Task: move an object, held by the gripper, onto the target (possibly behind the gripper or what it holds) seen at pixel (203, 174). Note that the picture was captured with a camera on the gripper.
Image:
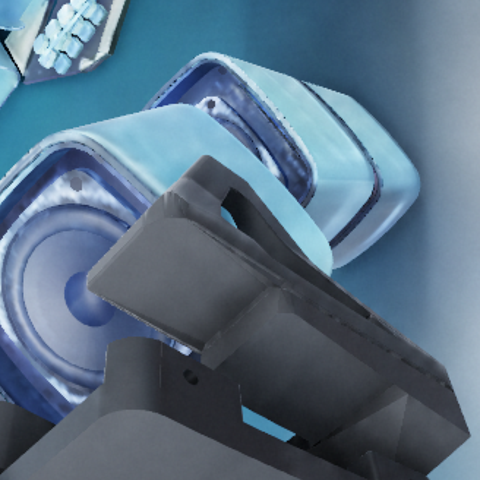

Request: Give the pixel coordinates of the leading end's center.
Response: x=187, y=251

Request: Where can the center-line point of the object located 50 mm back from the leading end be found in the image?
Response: x=109, y=305

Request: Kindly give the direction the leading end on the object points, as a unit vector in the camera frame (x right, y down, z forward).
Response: [0.31, -0.08, 0.95]

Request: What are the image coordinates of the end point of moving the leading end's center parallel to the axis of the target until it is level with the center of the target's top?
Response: x=253, y=243

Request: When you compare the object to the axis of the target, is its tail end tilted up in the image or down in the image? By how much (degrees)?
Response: Down, 12°

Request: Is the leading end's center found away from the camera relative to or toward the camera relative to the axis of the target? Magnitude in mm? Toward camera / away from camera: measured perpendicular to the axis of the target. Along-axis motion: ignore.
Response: Toward, 19.5 mm

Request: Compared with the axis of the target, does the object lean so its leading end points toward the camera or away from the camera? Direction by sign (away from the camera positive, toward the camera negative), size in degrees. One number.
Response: 8

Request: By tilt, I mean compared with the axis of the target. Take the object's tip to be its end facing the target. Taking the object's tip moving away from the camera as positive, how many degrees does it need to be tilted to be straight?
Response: -8°
